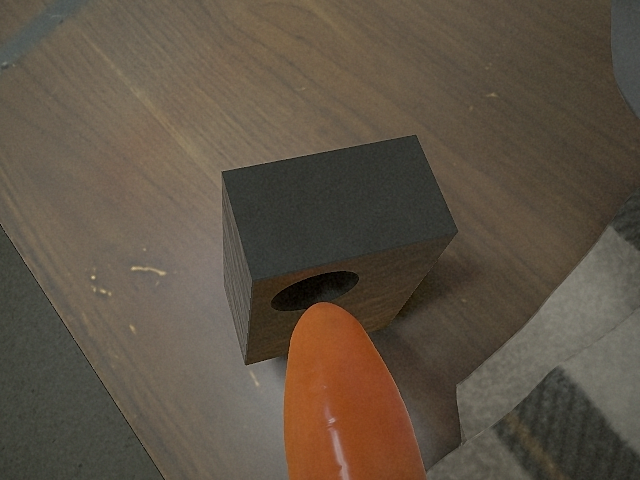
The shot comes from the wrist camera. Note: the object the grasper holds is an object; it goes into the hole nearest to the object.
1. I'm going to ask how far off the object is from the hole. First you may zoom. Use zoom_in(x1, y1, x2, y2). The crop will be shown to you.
zoom_in(160, 130, 510, 480)
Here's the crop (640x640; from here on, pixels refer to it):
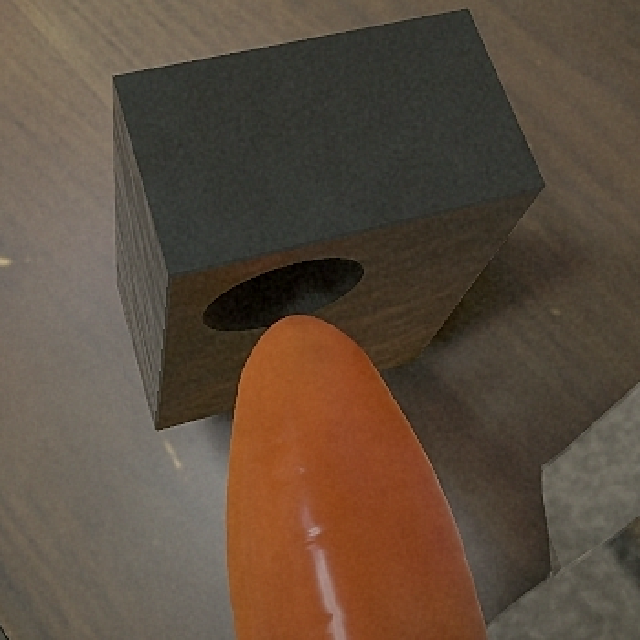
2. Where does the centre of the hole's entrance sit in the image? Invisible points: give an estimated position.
(283, 296)
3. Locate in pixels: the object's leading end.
(291, 317)
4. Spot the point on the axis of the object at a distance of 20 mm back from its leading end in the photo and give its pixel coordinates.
(315, 429)
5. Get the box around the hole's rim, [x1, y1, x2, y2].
[201, 257, 363, 331]
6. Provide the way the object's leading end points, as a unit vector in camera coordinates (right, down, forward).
[-0.20, -0.90, 0.39]
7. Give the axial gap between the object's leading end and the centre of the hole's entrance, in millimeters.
5.7
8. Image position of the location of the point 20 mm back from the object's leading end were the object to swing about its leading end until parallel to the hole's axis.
(326, 426)
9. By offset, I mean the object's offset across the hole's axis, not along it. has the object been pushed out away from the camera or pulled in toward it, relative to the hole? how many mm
pulled in toward the camera, 4.8 mm
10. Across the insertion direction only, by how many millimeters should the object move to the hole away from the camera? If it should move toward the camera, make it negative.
+4.8 mm
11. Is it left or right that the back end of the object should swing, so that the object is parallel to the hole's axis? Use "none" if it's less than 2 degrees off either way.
right
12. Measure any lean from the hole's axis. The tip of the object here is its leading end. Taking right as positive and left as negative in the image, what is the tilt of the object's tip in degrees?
5.5°
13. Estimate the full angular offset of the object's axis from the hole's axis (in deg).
5.5
